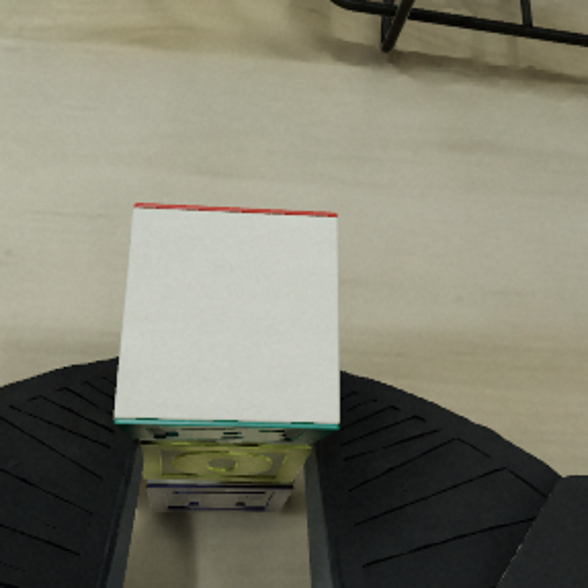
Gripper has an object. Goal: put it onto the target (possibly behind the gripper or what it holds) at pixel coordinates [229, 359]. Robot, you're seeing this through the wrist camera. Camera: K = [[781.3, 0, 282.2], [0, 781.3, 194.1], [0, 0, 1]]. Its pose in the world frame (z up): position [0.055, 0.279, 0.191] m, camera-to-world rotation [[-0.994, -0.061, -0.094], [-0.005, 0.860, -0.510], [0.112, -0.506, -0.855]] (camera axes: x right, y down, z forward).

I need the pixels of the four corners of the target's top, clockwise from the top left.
(152, 275), (311, 283), (313, 450), (135, 445)
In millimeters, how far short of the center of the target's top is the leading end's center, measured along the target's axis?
4.8 mm
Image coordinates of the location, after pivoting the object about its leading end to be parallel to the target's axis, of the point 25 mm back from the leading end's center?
(235, 289)
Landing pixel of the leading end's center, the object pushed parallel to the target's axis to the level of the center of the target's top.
(225, 358)
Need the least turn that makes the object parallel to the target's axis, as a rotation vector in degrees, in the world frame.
[9, -1, 0]
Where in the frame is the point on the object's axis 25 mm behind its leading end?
(231, 317)
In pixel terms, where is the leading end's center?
(226, 349)
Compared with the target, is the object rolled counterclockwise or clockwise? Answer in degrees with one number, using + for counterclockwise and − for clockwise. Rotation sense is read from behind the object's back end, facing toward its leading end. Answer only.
0
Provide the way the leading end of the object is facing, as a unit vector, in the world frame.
[-0.02, -0.16, -0.99]
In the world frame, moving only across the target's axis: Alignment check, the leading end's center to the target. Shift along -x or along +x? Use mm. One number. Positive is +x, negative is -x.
-0.7
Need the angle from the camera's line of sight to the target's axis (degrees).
19°
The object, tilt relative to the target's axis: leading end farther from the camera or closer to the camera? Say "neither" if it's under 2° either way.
Farther
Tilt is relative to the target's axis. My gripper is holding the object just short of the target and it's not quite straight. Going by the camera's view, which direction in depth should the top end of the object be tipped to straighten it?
Away from the camera
